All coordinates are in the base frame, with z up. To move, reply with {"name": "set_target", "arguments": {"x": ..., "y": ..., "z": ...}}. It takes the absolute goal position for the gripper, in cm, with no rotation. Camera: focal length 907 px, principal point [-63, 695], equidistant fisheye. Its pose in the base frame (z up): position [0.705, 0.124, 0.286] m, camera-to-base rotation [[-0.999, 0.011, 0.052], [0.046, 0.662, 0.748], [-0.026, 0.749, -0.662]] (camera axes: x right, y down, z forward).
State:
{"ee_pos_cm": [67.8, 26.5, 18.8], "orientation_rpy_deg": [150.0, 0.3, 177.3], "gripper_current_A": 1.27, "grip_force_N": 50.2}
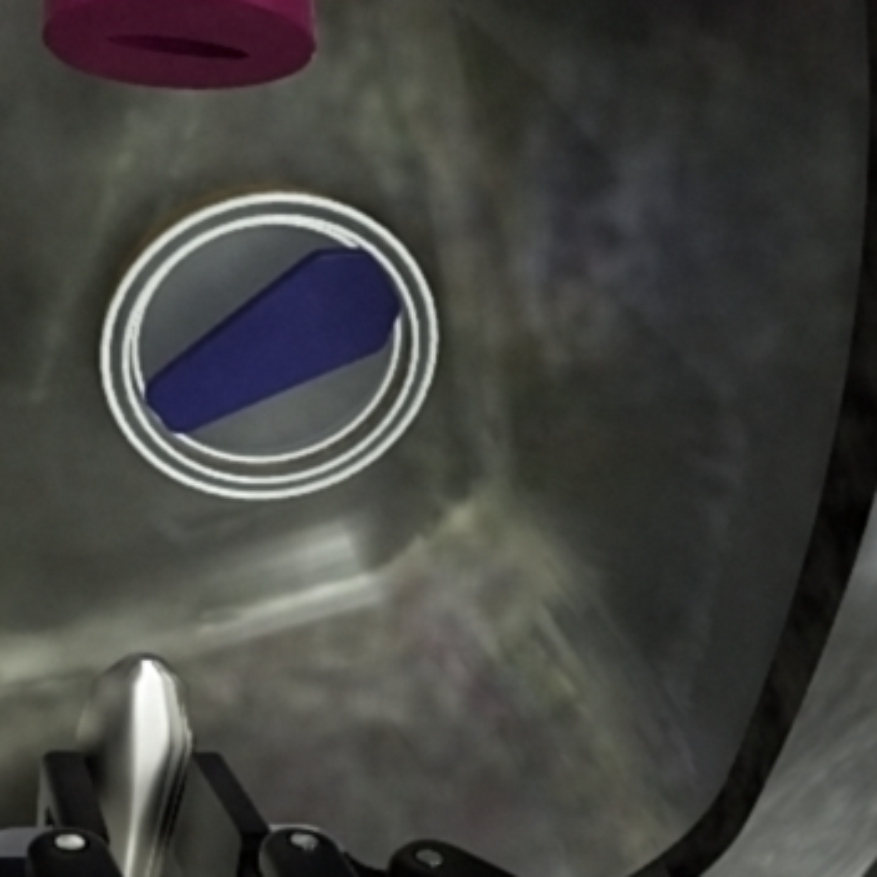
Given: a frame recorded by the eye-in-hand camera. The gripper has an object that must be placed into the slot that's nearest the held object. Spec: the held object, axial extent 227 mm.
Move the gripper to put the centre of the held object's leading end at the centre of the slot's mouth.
{"name": "set_target", "arguments": {"x": 67.2, "y": 17.0, "z": 13.9}}
